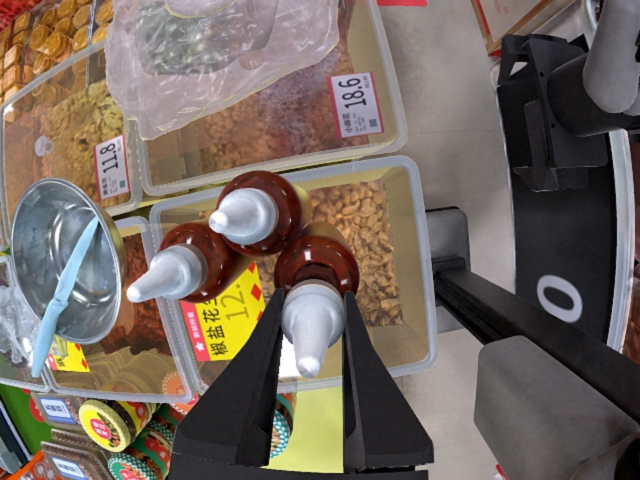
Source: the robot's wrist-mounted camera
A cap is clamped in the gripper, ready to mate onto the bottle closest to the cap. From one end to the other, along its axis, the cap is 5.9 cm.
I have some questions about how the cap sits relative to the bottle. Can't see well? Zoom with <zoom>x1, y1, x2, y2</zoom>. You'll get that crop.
<zoom>230, 250, 380, 400</zoom>
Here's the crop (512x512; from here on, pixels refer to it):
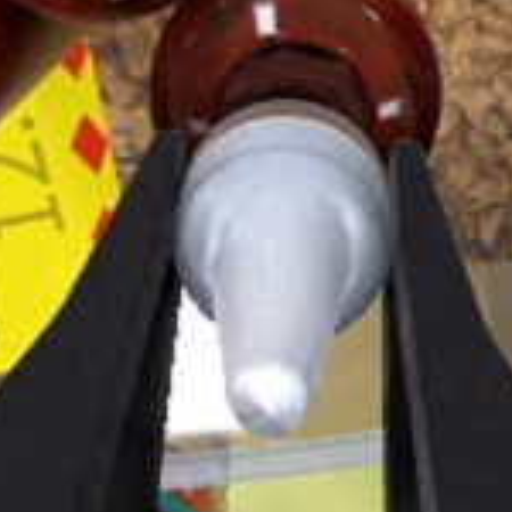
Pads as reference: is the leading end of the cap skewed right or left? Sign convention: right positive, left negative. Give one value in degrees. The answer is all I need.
-1
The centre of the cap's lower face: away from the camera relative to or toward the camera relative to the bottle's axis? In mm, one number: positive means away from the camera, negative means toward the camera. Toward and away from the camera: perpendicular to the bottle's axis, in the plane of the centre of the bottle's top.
+5.3
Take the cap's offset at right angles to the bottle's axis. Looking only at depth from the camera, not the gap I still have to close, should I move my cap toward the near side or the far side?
Toward the near side.
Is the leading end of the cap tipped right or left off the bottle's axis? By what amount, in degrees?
left, 1°
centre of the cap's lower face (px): (286, 195)
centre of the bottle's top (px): (287, 152)
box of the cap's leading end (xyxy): [185, 98, 387, 286]
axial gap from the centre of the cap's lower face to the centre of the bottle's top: 3.1 mm
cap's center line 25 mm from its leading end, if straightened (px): (277, 264)
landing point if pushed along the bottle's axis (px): (287, 188)
